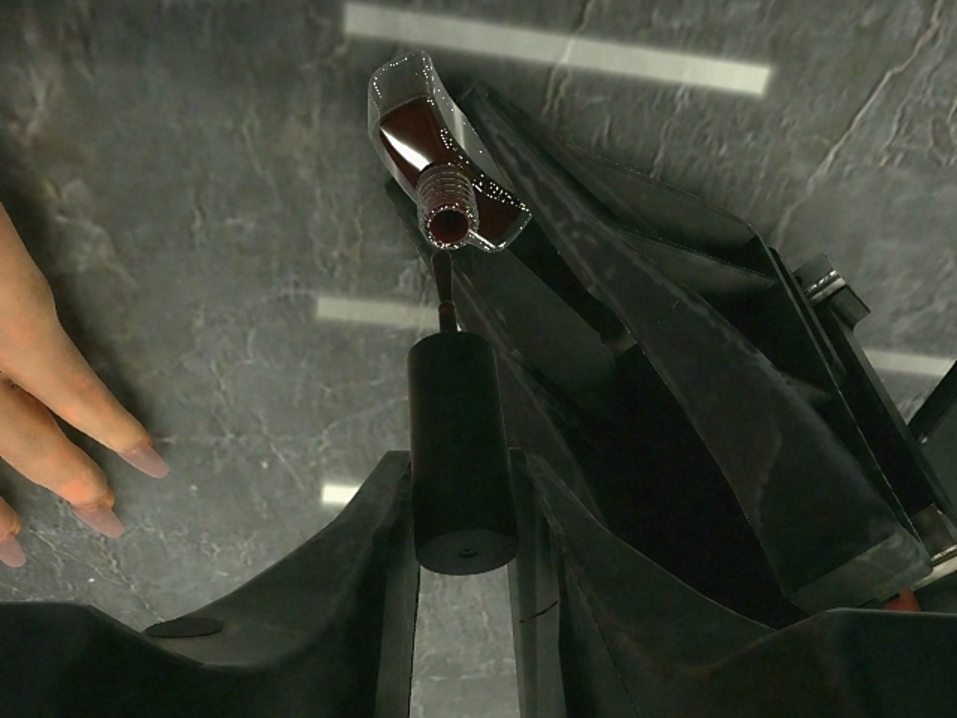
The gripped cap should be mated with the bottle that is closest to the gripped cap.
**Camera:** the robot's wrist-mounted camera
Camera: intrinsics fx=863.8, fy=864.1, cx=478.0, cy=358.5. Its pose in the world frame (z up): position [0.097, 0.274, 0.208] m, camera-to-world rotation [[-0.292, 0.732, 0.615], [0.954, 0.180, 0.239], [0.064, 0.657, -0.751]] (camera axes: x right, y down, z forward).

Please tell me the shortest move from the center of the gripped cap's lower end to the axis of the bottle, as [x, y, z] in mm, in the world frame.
[-0.8, 1.7, 0.0]
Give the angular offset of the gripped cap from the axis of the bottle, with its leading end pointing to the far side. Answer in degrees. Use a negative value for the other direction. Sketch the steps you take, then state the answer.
Leading end at [441, 255]
50 mm back along its center line: [461, 488]
If it were straight, that would be at [452, 452]
The difference has a component of 40.3 px to the far side
At about 4.53 px/mm, that's 40.3 / 4.53 = 8.9 mm
Its back end leans asin(8.9 / 50) = 10° that way, so its leading end points to the near side
Answer: -10
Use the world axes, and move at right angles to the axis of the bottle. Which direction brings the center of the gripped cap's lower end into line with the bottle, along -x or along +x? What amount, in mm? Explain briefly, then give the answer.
Move right ≈ 1.9 mm, along [-0.32, 0.95, 0.00]
Move to the far side ≈ -0.2 mm, along [0.95, 0.32, 0.00]
x: 1.9 × -0.32 + -0.2 × 0.95 = -0.8 mm
Answer: 0.8 mm -x
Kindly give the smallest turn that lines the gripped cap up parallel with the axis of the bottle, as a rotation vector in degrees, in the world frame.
[4, -9, 0]
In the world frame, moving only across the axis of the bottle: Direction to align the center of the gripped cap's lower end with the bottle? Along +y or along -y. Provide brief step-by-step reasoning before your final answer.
Move right ≈ 1.9 mm, along [-0.32, 0.95, 0.00]
Move to the far side ≈ -0.2 mm, along [0.95, 0.32, 0.00]
y: 1.9 × 0.95 + -0.2 × 0.32 = 1.7 mm
Answer: +y
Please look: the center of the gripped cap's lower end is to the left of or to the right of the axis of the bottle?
Left
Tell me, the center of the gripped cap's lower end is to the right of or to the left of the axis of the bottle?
Left
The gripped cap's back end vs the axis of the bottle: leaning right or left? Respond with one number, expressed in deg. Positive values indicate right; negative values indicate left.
1
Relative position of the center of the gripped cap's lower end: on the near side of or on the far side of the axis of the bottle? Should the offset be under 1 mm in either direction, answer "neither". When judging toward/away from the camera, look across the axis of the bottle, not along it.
neither
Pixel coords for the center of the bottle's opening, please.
[449, 226]
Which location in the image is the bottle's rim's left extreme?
[430, 227]
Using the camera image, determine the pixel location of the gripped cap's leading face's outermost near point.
[440, 247]
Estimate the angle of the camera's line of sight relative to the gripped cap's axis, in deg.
45
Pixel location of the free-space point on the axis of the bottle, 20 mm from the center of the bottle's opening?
[453, 287]
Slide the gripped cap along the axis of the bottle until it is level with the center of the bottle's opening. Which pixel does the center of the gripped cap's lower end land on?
[439, 228]
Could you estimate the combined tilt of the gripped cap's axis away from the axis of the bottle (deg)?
10
